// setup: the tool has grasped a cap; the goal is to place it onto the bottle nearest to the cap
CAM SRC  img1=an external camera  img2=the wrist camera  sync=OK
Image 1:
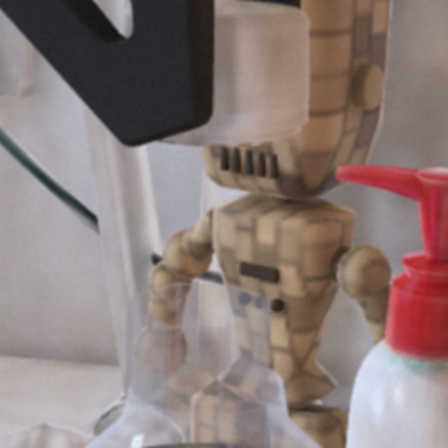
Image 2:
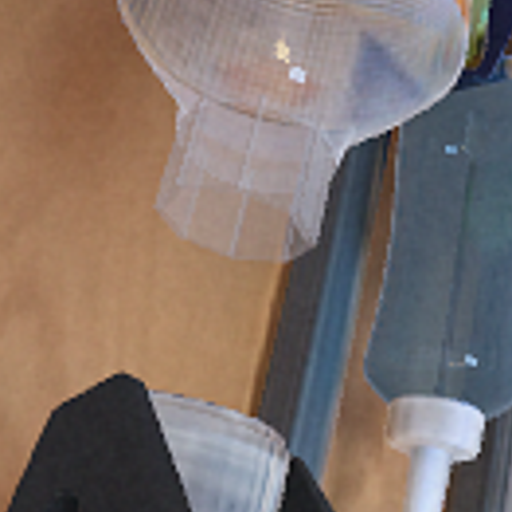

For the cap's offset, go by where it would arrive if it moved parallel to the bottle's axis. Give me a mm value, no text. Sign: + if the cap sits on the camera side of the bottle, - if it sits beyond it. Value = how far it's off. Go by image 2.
-2
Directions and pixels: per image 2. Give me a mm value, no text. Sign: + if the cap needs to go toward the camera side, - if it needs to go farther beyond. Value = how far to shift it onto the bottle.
2
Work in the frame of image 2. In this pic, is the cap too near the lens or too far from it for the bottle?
Too far
